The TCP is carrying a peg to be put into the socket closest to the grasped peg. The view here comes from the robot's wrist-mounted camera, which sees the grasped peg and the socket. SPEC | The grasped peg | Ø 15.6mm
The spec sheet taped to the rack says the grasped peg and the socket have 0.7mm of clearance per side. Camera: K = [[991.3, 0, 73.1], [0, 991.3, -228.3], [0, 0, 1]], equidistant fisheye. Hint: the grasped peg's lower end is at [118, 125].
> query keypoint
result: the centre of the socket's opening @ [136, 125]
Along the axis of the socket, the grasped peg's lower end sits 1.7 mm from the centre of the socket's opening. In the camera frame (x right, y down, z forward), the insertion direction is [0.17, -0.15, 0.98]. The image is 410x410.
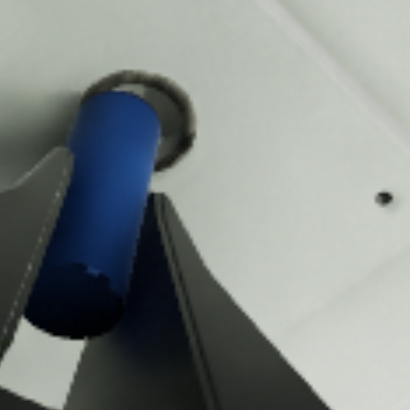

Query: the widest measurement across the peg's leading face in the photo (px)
86 px
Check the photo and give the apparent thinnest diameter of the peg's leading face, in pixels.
71 px
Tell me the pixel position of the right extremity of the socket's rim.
[182, 136]
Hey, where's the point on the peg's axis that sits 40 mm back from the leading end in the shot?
[79, 263]
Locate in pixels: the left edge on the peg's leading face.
[76, 114]
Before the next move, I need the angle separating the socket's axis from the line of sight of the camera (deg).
29°
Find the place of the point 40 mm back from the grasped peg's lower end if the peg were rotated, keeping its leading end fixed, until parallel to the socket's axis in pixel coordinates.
[83, 251]
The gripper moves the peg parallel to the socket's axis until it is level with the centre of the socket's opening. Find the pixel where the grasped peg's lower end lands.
[119, 120]
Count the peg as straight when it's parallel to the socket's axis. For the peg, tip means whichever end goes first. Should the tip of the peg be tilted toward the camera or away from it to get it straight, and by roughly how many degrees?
Away from the camera, 4°
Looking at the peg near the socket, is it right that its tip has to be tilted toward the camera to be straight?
No
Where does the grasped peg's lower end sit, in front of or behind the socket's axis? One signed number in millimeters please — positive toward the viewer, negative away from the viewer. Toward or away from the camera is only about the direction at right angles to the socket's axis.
+0.3
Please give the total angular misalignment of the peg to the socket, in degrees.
4°
